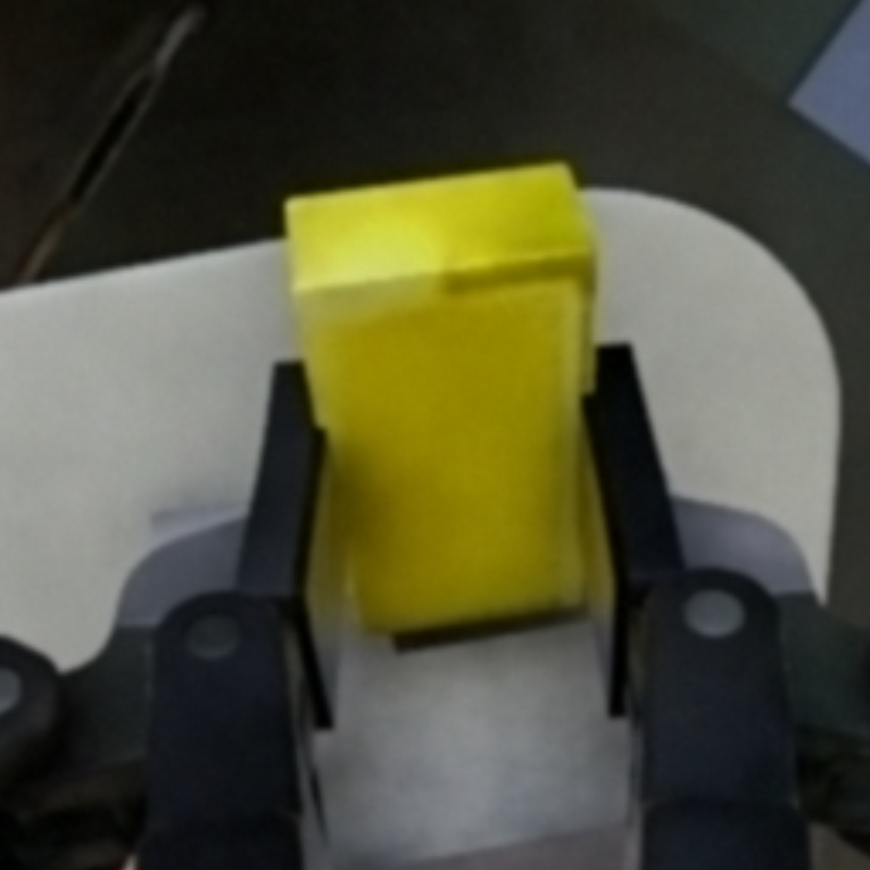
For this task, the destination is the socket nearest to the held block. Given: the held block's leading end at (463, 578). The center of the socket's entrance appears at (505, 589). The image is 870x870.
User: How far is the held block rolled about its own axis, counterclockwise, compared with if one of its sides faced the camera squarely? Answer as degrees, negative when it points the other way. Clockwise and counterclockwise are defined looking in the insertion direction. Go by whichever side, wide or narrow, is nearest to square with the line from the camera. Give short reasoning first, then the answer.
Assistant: Across its leading end, its midline runs from (354, 593) to (571, 561)
Square to the camera, that would run from (354, 585) to (573, 569)
So it's rolled about 5° counterclockwise
Final answer: 5
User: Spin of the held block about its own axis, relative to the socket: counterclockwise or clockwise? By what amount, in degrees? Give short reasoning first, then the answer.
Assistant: Across its leading end, its midline runs from (354, 593) to (571, 561)
Matched to the socket, that would run from (355, 598) to (570, 556)
So it's rolled about 4° clockwise
Final answer: Clockwise, 4°
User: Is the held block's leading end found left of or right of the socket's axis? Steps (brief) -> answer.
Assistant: Leading end at (463, 578), socket at (505, 589)
Gap along the axis ≈ 3.9 mm
Pushed straight in, it lands at (465, 599)
Its miss has a component of 40.5 px left
Scale that way ≈ 7.4 px/mm
Offset = 40.5 / 7.4 = 5.5 mm
Final answer: Left
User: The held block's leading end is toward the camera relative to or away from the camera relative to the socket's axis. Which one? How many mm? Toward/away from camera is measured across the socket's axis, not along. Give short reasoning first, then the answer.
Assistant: Leading end at (463, 578), socket at (505, 589)
Gap along the axis ≈ 3.9 mm
Pushed straight in, it lands at (465, 599)
Its miss has a component of 7.8 px toward the camera
Scale that way ≈ 4.78 px/mm
Offset = 7.8 / 4.78 = 1.6 mm
Final answer: Toward, 1.6 mm
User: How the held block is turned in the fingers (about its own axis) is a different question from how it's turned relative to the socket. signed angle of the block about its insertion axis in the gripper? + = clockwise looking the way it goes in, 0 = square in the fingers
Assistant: -6°
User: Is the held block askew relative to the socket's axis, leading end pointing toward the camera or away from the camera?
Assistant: Away
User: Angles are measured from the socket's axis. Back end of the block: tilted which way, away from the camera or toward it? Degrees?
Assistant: Toward the camera, 15°
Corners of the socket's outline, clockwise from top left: (375, 567), (602, 529), (641, 610), (395, 654)
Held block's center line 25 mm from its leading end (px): (454, 457)
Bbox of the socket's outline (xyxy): [375, 529, 641, 654]
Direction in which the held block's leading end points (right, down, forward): [0.08, 0.76, 0.64]
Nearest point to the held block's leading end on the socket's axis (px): (504, 568)
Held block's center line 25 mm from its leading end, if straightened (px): (453, 421)
